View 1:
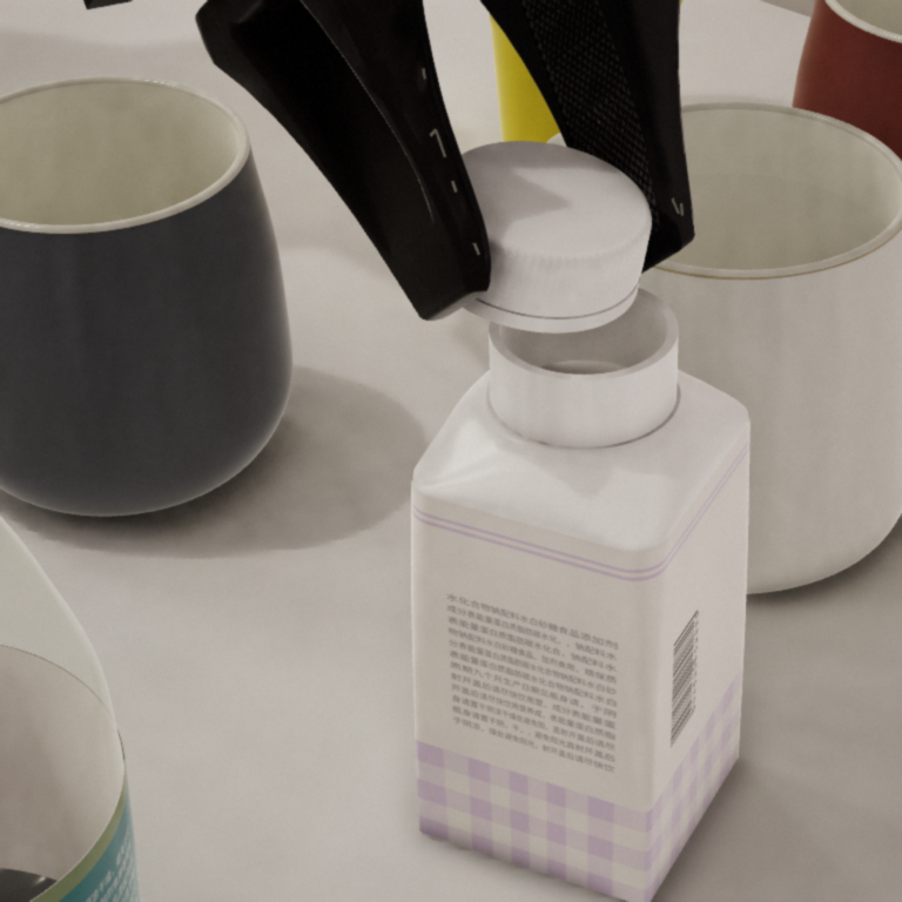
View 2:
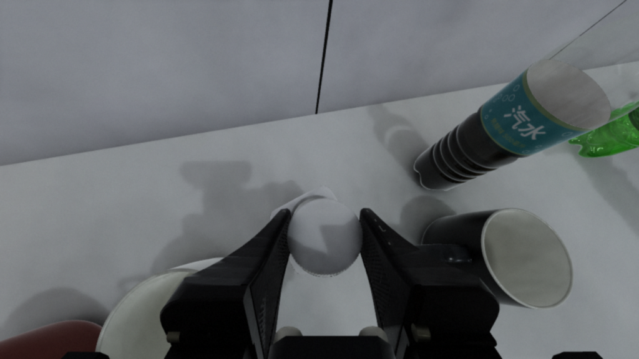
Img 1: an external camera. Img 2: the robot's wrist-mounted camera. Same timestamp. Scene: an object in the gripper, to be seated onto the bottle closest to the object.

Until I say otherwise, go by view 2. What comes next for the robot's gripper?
Tilt the object's rear end 6 degrees right and 8 degrees down in the image, pivoting on its bottom. Move the object 4 mm left and 12 mm up in the image. Then push it straight on.
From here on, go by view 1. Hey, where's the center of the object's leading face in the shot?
(531, 268)
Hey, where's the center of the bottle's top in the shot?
(583, 327)
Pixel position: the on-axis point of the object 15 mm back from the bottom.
(544, 204)
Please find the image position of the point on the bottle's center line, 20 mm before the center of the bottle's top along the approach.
(583, 238)
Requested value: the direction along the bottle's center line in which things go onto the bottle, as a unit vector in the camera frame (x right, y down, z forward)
[0.03, 0.82, 0.58]
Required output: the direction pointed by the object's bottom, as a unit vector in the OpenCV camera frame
[-0.14, 0.77, 0.62]
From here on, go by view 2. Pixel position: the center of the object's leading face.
(324, 239)
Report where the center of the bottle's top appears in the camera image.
(316, 221)
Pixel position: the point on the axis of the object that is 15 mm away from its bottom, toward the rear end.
(324, 233)
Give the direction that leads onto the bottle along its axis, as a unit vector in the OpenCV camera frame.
[-0.10, 0.34, 0.94]
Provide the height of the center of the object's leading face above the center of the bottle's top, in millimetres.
9 mm
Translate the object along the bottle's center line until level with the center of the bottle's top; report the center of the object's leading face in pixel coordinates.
(322, 240)
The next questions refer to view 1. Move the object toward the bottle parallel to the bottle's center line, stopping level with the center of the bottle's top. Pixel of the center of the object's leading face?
(532, 307)
